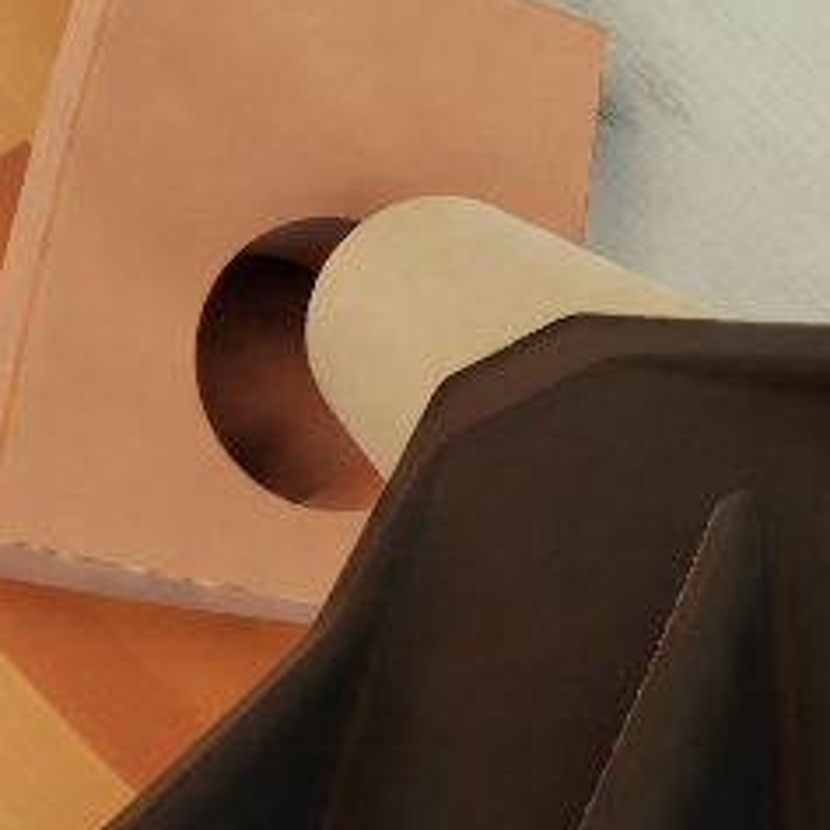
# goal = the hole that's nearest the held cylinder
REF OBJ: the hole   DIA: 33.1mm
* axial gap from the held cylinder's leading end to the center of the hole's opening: 10 mm
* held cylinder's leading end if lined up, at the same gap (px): [372, 356]

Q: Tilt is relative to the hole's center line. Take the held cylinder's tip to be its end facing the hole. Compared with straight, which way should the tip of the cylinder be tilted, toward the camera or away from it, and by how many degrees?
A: Toward the camera, 12.4°

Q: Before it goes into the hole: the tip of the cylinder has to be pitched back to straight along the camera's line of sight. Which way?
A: Toward the lens
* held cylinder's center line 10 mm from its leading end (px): [466, 351]
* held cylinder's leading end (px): [436, 326]
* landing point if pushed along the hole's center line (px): [400, 335]

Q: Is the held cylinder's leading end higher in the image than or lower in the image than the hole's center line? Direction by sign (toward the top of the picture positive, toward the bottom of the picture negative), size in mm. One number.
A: +1

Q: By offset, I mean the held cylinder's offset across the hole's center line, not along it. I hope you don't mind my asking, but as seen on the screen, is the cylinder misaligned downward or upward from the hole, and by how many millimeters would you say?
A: Upward, 1 mm
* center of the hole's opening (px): [339, 363]

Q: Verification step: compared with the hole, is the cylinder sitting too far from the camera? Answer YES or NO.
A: YES

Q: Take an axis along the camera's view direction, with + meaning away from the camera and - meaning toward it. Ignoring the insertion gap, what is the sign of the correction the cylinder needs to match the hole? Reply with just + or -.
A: -
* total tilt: 22.1°
